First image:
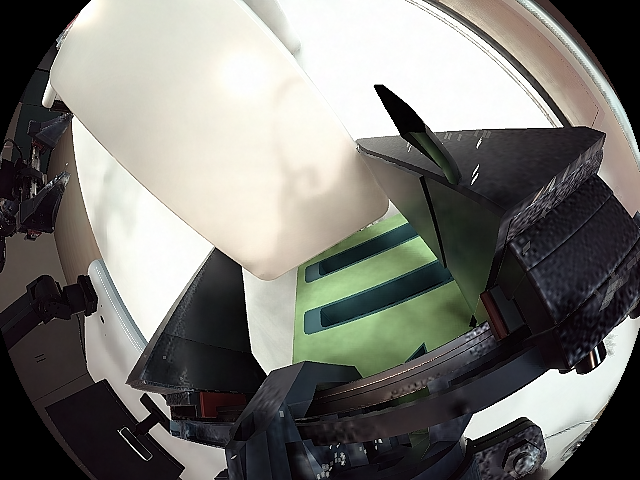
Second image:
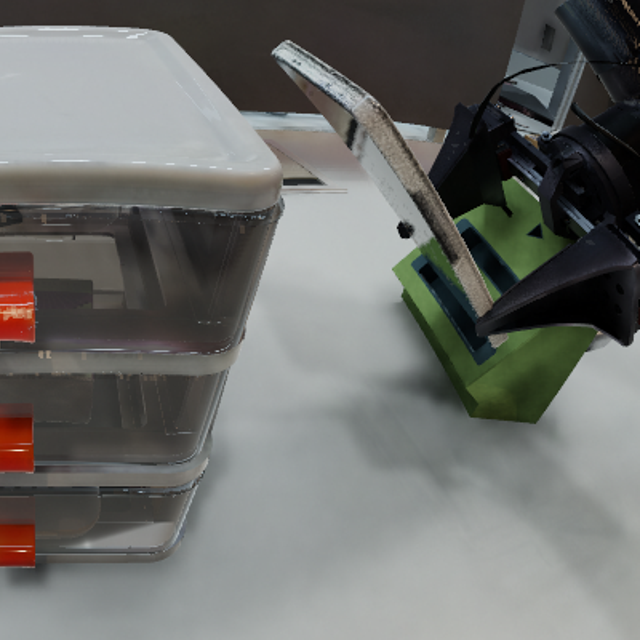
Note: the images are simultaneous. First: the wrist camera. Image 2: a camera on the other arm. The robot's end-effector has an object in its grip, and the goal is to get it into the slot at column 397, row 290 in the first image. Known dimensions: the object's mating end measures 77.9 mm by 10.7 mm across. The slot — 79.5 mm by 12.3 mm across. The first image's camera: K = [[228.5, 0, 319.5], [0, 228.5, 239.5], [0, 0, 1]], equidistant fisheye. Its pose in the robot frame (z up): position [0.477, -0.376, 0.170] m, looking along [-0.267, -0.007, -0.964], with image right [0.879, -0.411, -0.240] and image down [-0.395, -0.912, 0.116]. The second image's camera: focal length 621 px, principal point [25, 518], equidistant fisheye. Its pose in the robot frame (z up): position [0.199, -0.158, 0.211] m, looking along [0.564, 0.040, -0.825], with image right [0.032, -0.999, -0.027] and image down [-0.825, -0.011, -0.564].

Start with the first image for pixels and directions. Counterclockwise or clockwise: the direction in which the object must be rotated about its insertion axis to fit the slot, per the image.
clockwise

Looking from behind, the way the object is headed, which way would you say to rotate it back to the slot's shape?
Clockwise.

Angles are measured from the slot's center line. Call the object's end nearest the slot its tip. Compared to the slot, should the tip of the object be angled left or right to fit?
Left.

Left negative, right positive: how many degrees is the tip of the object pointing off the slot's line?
7.8°

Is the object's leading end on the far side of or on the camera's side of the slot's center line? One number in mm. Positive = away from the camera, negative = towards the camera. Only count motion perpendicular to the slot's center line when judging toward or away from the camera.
30.0

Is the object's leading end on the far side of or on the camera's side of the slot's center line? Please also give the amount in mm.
far side, 30.0 mm

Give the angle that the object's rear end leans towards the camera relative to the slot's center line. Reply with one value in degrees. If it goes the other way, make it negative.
5.4

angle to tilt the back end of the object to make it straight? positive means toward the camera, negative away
-5.4°
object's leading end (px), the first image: [324, 245]
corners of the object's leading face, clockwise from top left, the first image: [272, 269], [382, 202], [390, 214], [271, 283]
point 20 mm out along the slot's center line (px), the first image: [384, 262]
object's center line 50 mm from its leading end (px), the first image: [253, 173]
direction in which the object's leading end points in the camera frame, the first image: [0.57, 0.58, 0.58]
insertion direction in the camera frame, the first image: [0.48, 0.71, 0.52]
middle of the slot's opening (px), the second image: [494, 267]
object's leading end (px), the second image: [466, 298]
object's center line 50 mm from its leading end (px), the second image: [436, 243]
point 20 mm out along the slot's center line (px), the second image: [480, 247]
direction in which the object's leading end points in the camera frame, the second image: [0.79, 0.27, 0.55]
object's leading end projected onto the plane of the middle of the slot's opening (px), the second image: [482, 319]
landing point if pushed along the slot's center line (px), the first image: [342, 272]
